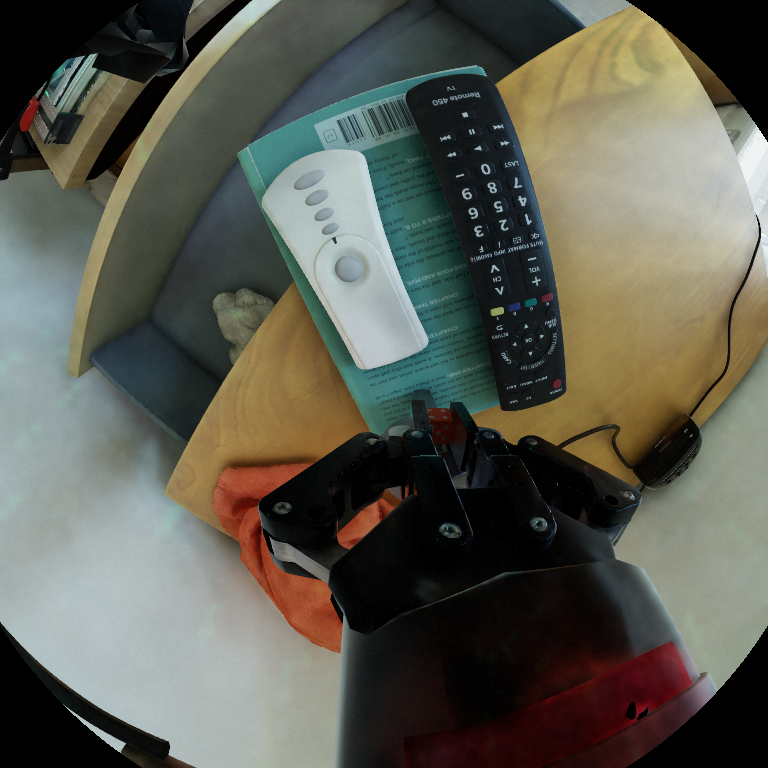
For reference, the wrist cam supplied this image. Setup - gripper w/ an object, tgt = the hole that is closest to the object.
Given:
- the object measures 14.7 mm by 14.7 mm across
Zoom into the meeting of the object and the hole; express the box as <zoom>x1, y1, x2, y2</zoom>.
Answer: <zoom>390, 370, 490, 470</zoom>
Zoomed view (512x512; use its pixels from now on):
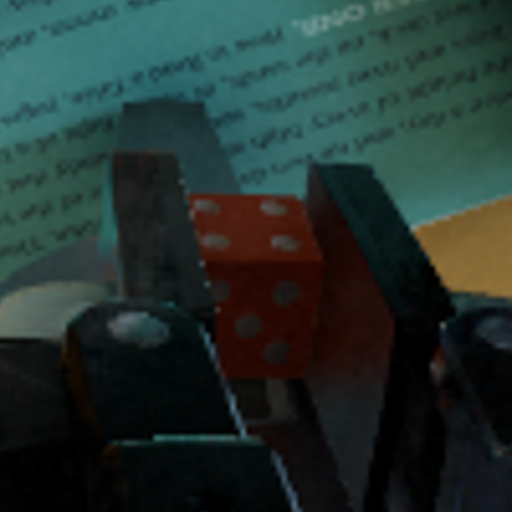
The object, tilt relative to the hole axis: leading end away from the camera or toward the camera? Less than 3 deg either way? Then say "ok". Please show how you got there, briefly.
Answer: If it were straight, the object would be seen about 51° from end-on
It's seen about 57° from end-on
Its tail end leans 57 - 51 = 6° away from the camera, so its leading end points toward the camera
Answer: toward
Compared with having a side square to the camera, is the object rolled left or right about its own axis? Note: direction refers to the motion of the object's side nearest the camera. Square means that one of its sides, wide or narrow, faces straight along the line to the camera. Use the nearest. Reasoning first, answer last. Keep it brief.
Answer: Across its leading end, its midline runs from (162, 340) to (294, 343)
Square to the camera, that would run from (162, 332) to (295, 351)
So it's rolled about 13° right
Answer: right
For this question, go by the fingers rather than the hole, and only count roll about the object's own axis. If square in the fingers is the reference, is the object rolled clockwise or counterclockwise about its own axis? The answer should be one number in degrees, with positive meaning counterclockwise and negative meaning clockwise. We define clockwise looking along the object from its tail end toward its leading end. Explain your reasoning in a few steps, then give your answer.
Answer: Across its leading end, its midline runs from (162, 340) to (294, 343)
Square in the fingers, that would run from (162, 340) to (294, 342)
So it's rolled about 0°
Answer: 0
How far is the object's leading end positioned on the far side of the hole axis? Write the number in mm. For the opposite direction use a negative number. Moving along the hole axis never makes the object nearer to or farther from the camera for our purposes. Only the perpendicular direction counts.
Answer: +1.8
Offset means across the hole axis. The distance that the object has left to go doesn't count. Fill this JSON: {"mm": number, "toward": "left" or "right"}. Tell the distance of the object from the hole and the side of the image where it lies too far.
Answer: {"mm": 2.0, "toward": "right"}
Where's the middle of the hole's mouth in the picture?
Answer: (208, 371)
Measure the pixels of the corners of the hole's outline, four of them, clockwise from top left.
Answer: (130, 327), (270, 322), (291, 416), (140, 422)
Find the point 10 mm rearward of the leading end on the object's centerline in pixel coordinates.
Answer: (240, 263)
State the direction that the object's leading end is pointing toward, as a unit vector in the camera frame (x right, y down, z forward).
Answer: [-0.04, 0.91, 0.42]
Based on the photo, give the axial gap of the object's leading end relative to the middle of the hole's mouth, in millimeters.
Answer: 2.8
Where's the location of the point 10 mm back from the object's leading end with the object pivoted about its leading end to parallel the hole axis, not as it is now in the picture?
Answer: (233, 268)
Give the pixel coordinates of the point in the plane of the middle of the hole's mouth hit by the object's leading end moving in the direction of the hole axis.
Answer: (227, 361)
